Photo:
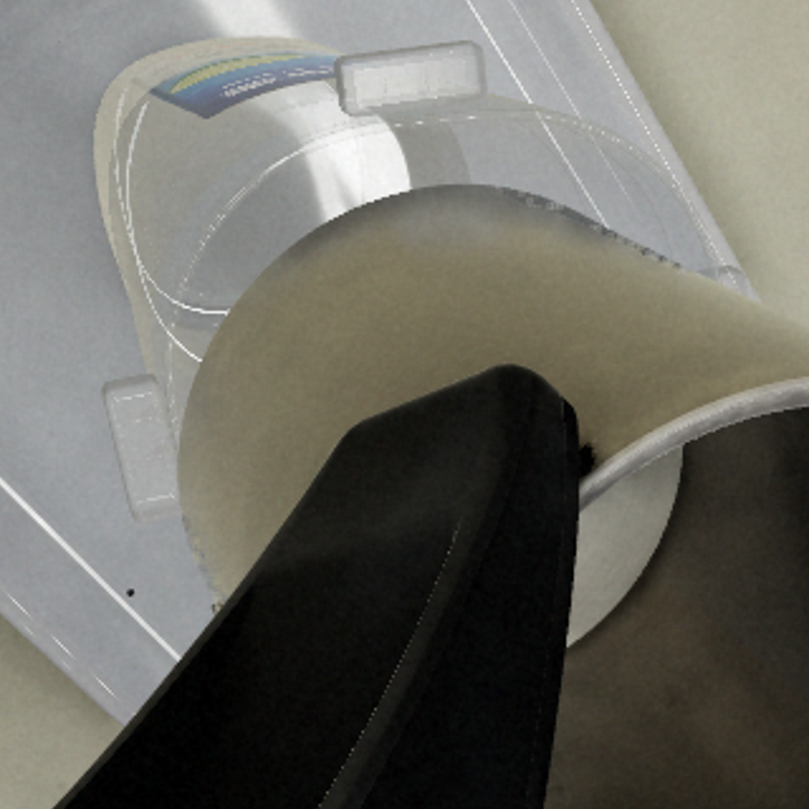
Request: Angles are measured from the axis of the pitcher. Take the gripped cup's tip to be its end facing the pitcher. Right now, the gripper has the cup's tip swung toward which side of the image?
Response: Left
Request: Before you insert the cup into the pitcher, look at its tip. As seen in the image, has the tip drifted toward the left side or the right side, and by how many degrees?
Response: The left side, 4 degrees
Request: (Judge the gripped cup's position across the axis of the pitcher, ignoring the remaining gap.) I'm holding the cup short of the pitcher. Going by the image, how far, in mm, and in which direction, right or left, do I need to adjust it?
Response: 5.2 mm, right
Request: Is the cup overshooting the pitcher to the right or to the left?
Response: left
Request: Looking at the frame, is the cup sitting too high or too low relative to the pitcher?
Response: Too low
